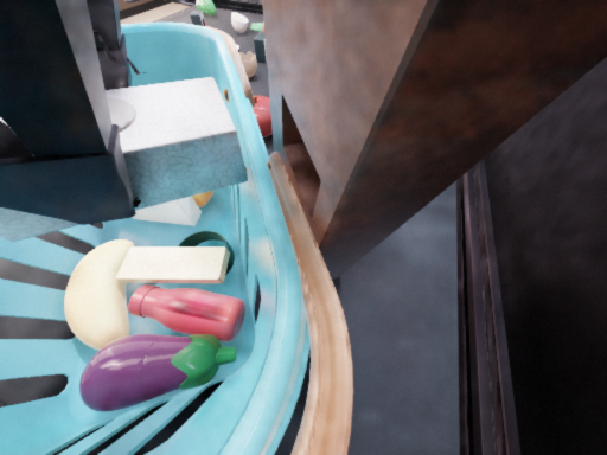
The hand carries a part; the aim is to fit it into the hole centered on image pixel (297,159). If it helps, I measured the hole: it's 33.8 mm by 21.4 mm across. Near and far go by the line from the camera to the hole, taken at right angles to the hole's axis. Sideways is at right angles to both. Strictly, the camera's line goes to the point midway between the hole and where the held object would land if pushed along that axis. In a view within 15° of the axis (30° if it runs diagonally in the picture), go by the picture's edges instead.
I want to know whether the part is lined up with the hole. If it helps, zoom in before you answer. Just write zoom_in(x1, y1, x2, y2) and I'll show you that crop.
zoom_in(80, 20, 400, 340)
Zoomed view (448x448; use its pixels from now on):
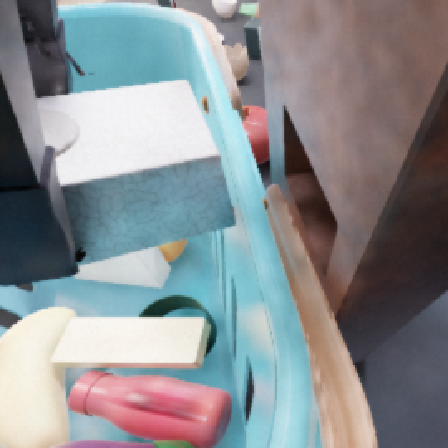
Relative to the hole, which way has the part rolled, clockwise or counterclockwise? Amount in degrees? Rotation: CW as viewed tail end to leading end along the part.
7° counterclockwise
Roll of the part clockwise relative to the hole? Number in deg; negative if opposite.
-7
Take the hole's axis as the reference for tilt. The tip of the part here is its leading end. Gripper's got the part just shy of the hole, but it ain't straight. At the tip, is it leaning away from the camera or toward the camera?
Away
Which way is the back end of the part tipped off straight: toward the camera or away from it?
The back end is tipped toward the camera.
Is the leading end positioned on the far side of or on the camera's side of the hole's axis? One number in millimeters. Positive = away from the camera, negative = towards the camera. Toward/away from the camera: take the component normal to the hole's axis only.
18.7
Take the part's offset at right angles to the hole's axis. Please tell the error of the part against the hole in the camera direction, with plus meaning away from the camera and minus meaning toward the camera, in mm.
+18.7 mm
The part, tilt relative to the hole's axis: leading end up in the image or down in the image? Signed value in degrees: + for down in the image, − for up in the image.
-1
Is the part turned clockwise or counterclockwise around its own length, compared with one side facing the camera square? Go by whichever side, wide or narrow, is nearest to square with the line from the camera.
clockwise
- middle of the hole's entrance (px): (305, 194)
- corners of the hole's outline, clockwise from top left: (283, 100), (338, 225), (325, 278), (284, 175)
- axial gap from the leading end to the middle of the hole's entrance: 17.4 mm
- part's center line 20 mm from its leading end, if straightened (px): (129, 168)
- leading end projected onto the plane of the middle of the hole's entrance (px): (278, 141)
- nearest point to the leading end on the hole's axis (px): (229, 211)
